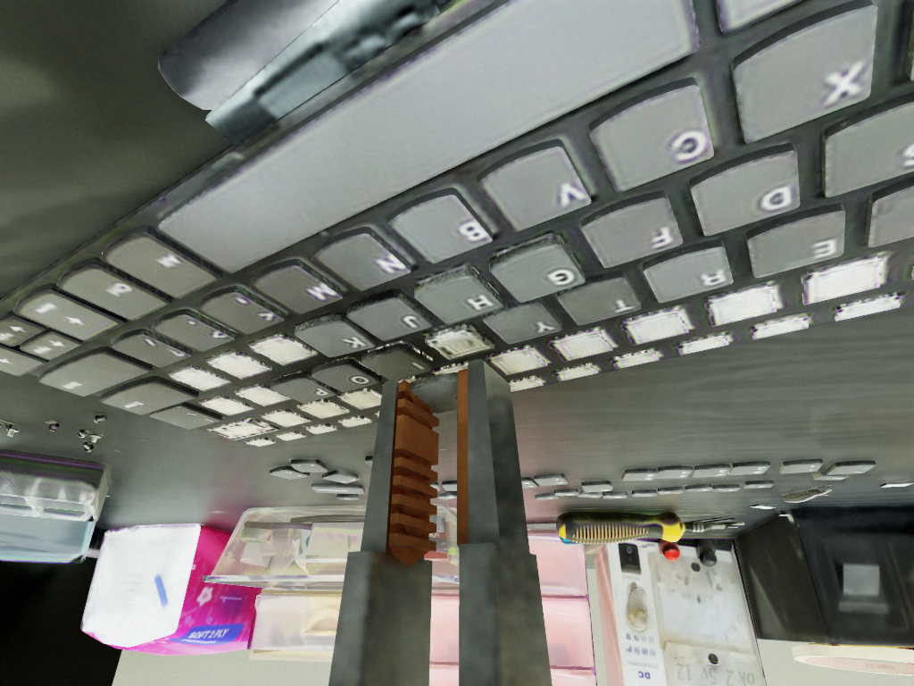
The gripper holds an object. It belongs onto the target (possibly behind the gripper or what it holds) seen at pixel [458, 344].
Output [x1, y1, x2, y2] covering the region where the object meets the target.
[370, 280, 540, 450]
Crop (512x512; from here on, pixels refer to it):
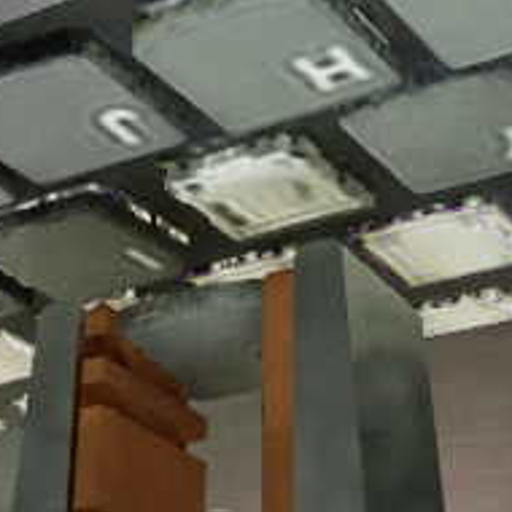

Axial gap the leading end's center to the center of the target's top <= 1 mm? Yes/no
No

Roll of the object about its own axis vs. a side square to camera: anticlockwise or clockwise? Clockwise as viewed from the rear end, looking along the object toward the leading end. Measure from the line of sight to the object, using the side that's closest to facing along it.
Anticlockwise

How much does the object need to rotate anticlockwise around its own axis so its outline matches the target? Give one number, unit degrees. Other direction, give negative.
5

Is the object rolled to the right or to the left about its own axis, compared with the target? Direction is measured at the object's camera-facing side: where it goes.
Right

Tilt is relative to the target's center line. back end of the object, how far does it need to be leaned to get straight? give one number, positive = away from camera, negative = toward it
+4°

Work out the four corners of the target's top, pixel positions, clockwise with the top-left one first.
(155, 183), (295, 141), (374, 208), (241, 244)

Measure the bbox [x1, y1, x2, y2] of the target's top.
[155, 141, 374, 244]

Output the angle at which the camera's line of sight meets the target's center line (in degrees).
61°

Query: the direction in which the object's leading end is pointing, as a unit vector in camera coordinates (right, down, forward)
[0.04, -0.84, 0.54]

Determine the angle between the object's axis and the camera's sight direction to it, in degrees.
63°

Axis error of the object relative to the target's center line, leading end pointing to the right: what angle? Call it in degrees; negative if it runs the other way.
1

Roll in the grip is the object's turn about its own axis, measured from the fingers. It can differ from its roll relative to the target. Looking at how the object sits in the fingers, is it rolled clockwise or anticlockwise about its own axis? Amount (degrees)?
Clockwise, 1°
